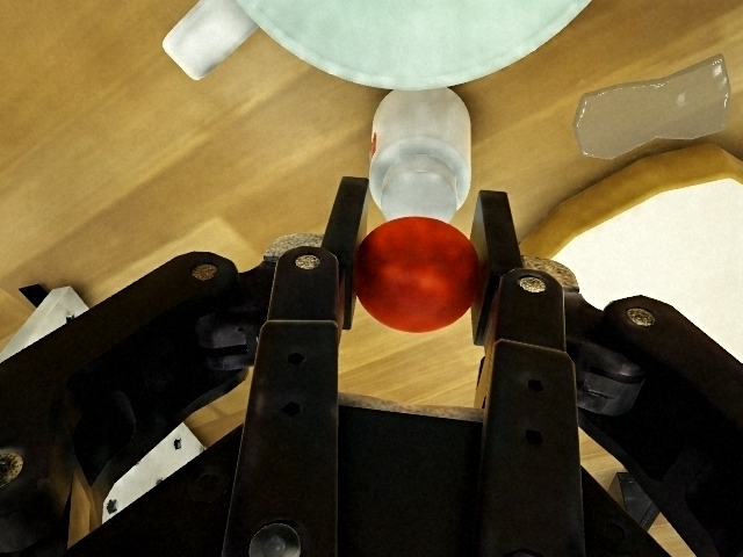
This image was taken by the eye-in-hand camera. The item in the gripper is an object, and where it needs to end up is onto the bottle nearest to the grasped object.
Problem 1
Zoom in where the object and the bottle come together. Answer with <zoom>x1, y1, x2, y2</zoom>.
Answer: <zoom>280, 80, 530, 330</zoom>
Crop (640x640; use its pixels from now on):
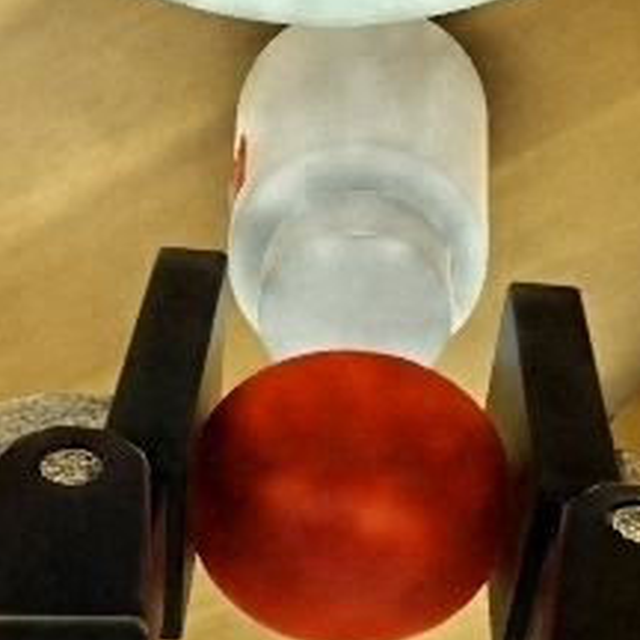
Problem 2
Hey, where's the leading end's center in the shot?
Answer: (348, 483)
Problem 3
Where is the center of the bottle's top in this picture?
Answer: (354, 322)
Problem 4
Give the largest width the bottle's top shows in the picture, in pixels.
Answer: 198
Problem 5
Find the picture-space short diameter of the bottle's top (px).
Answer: 167
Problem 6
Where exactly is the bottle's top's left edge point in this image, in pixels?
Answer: (254, 319)
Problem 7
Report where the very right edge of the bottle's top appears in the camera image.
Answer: (454, 324)
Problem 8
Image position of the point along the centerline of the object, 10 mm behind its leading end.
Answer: (344, 551)
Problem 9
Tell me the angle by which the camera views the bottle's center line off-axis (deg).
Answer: 33
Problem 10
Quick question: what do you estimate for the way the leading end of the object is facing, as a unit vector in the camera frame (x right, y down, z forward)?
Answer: [0.10, -0.61, 0.79]
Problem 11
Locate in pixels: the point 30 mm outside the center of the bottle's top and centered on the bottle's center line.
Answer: (348, 494)
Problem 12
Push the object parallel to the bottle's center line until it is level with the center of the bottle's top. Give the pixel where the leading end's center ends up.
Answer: (354, 301)
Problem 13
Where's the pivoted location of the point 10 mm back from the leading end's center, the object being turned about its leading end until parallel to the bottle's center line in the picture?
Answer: (345, 555)
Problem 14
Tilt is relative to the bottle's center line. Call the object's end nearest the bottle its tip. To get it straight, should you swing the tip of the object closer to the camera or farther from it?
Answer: closer
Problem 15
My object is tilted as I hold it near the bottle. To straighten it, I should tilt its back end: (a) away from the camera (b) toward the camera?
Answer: a
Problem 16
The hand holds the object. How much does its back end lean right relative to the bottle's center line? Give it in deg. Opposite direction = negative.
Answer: -1
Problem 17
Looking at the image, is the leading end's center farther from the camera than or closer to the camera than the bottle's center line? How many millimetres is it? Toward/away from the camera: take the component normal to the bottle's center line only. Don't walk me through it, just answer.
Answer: 3 mm closer
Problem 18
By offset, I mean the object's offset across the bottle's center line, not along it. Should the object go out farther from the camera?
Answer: Yes
